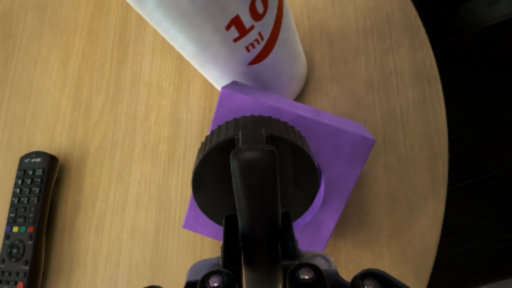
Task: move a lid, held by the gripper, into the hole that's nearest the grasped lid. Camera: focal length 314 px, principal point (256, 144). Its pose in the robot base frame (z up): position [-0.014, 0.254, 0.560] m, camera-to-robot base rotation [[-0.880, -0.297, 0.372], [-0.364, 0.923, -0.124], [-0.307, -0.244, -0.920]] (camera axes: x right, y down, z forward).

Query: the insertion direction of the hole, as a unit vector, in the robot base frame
[0.33, -0.44, -0.84]
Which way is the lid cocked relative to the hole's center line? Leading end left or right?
left
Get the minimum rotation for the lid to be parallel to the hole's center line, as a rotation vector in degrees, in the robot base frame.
[11, 12, -2]
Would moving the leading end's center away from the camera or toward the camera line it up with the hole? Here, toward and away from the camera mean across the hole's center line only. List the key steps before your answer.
Leading end at (254, 166), hole at (270, 187)
Gap along the axis ≈ 19.2 mm
Pushed straight in, it lands at (258, 155)
Its miss has a component of 27.7 px toward the camera
Scale that way ≈ 1.41 px/mm
Offset = 27.7 / 1.41 = 19.6 mm
Answer: away
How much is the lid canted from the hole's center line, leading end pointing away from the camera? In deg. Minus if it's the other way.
-12
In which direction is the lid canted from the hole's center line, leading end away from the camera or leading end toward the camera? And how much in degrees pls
12° toward
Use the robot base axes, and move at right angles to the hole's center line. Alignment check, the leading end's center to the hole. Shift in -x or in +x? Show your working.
Move right ≈ 12.9 mm, along [-0.94, -0.12, -0.31]
Move away from the camera ≈ 19.6 mm, along [0.04, 0.89, -0.45]
x: 12.9 × -0.94 + 19.6 × 0.04 = -11.3 mm
Answer: -x
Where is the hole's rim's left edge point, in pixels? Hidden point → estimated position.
(219, 174)
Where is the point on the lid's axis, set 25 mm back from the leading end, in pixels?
(256, 194)
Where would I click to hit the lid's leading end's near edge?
(269, 115)
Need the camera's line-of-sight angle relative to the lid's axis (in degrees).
36
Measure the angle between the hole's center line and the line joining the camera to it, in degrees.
26
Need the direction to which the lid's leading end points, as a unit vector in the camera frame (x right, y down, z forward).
[-0.04, -0.52, 0.85]
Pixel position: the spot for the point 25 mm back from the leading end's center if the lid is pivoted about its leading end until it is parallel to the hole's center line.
(248, 184)
